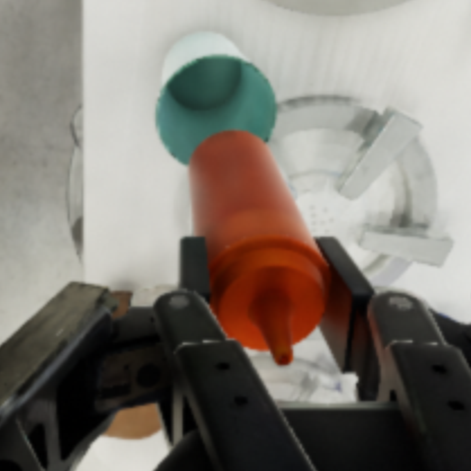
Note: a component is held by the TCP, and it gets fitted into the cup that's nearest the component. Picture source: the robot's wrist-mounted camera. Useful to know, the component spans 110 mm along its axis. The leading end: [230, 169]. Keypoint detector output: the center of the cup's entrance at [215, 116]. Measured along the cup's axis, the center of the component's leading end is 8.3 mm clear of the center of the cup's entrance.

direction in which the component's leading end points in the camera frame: [0.02, -0.49, 0.87]
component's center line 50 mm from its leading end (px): [248, 232]
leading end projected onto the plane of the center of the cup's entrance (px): [228, 161]
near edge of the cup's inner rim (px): [199, 61]
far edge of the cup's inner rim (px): [230, 167]
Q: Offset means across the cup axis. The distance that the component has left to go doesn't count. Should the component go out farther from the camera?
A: No
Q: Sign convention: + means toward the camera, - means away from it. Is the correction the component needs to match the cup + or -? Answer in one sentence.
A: The correction is +.
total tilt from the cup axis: 1°
